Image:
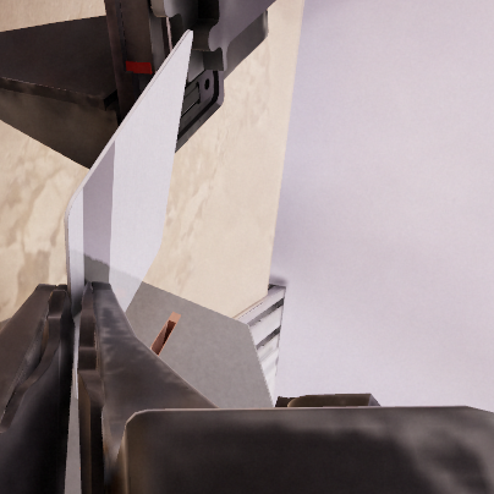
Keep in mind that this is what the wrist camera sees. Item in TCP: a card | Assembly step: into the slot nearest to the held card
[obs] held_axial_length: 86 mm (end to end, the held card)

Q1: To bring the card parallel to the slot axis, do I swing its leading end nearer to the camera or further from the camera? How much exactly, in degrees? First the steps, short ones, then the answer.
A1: If it were straight, the card would be seen about 43° from end-on
It's seen about 27° from end-on
Its back end leans 43 - 27 = 16° nearer to the camera, so its leading end points further from the camera
Answer: Nearer, 16°
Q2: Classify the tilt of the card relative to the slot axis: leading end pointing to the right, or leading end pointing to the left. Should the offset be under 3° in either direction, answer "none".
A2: none
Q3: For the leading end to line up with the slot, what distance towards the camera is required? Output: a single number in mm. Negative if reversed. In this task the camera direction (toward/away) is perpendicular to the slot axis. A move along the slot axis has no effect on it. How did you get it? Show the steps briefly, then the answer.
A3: Leading end at (120, 318), slot at (135, 382)
Gap along the axis ≈ 20.2 mm
Pushed straight in, it lands at (112, 364)
Its miss has a component of 13.3 px further from the camera
Scale that way ≈ 2.69 px/mm
Offset = 13.3 / 2.69 = 4.9 mm
Answer: 4.9
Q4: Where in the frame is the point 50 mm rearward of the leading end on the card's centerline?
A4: (128, 216)
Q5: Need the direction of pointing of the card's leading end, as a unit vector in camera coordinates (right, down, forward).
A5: [-0.06, 0.60, 0.79]
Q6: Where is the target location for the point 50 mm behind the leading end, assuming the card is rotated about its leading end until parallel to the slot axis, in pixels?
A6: (145, 176)
